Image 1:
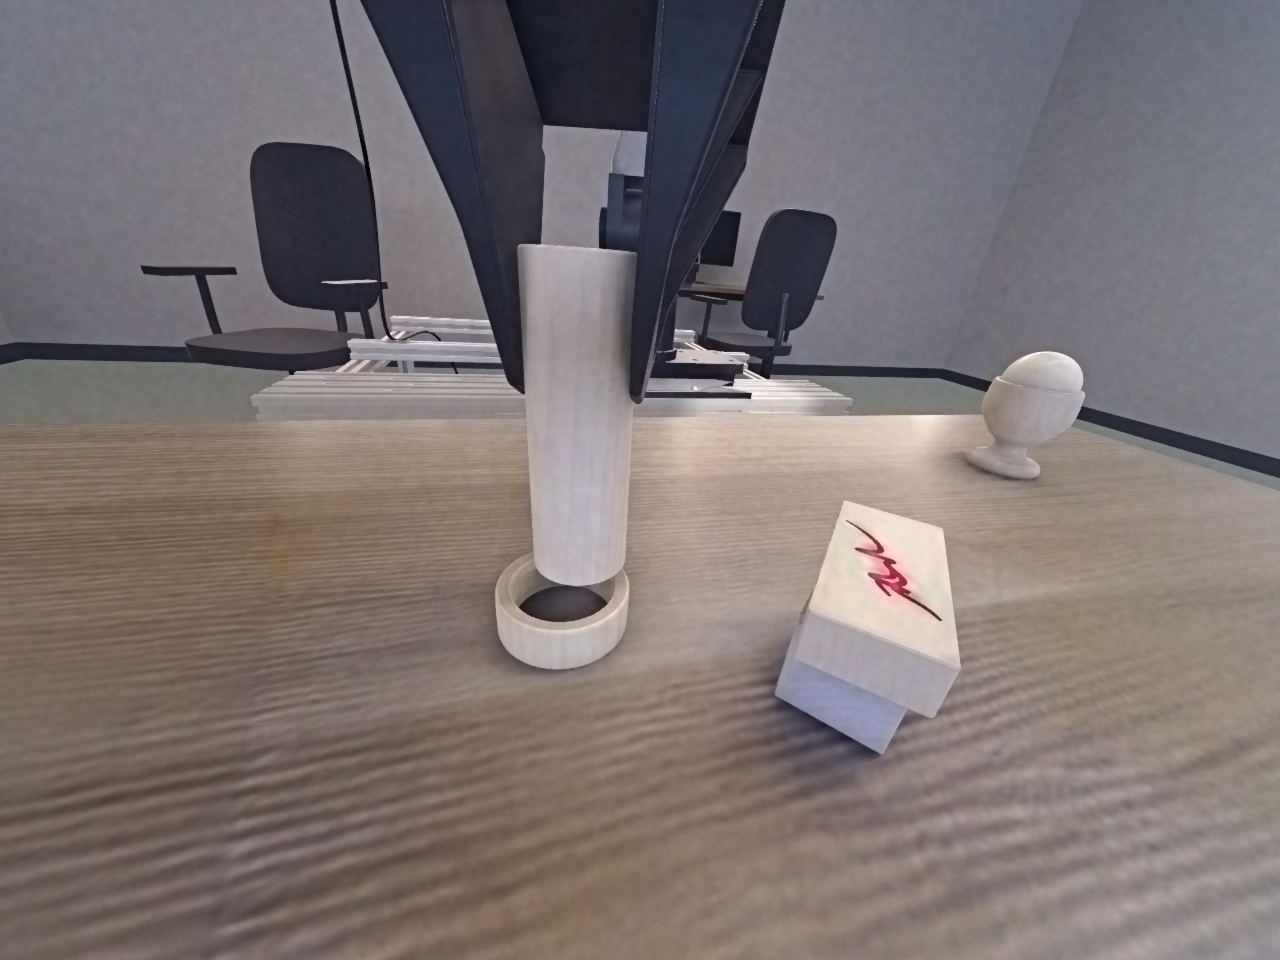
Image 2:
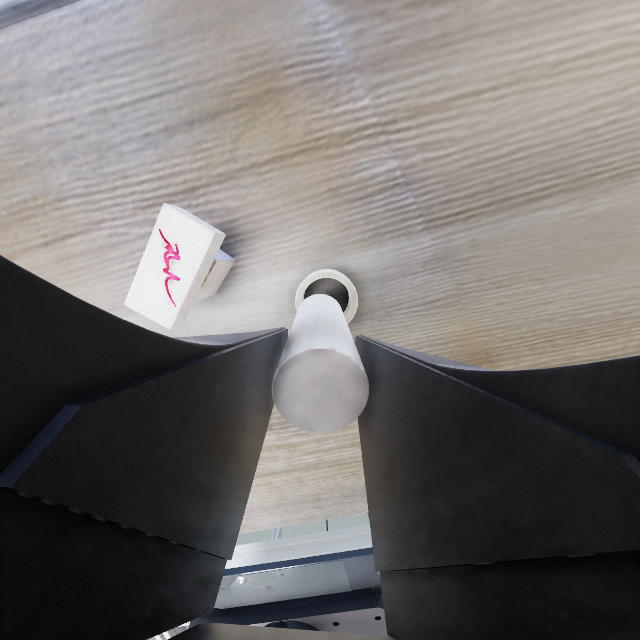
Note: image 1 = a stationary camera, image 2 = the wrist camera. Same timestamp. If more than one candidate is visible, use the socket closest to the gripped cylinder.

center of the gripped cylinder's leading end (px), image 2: (319, 316)
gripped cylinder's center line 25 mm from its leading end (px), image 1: (580, 490)
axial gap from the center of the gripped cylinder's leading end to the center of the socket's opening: 0.43 cm
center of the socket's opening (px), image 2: (326, 302)
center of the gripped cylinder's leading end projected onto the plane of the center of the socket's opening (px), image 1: (580, 567)
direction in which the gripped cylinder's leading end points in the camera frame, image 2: [0.00, -0.27, 0.96]
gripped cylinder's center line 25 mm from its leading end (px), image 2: (319, 327)
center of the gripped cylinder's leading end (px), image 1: (580, 556)
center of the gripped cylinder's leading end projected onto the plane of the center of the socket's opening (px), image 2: (320, 314)

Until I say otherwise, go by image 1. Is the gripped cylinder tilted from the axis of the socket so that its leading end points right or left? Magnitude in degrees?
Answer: 1° right
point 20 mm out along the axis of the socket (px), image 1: (564, 530)

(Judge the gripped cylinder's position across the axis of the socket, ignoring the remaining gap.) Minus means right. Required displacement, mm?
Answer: 5.1 mm

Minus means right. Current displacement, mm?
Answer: -5.1 mm
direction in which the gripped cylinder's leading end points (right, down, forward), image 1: [-0.06, 0.90, 0.43]
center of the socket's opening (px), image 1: (564, 582)

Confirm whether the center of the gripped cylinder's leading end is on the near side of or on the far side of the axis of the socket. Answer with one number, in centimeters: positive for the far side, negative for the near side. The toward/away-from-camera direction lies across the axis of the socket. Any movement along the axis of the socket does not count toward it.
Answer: +0.80
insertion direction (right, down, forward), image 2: [0.02, -0.26, 0.96]
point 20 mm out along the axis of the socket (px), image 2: (326, 309)

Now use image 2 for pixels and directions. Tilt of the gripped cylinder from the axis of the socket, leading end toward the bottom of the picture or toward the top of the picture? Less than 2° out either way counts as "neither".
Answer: neither

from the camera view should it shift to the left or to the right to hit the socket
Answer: to the right
